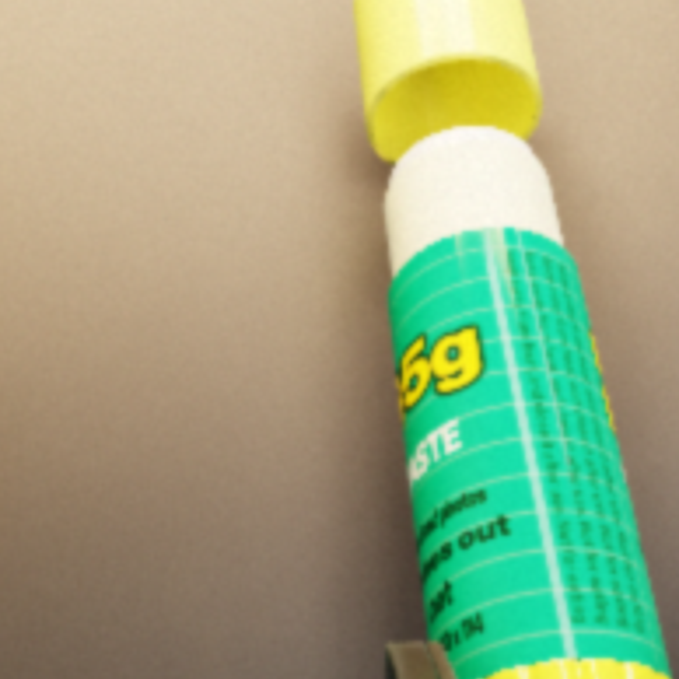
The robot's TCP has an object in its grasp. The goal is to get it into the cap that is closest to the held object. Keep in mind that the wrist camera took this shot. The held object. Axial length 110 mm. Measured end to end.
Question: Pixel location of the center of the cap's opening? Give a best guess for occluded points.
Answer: x=453, y=118
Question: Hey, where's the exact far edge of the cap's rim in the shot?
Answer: x=462, y=170
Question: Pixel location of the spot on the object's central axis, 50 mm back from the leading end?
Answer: x=505, y=426
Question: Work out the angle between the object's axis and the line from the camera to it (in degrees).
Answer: 46°
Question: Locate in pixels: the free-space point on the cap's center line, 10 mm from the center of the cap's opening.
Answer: x=461, y=163
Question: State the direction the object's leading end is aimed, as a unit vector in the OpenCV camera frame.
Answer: [-0.04, -0.82, 0.57]
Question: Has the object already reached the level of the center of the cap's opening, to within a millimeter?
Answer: No
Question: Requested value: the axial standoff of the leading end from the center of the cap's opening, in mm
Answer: 13.9 mm
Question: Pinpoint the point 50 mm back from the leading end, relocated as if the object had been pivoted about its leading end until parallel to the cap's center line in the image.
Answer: x=503, y=443
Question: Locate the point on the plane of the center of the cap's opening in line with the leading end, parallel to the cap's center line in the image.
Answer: x=452, y=116
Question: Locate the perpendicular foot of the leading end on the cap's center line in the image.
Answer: x=463, y=181
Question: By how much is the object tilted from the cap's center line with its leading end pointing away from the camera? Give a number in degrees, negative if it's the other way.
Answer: 5
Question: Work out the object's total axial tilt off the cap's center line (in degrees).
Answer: 5°
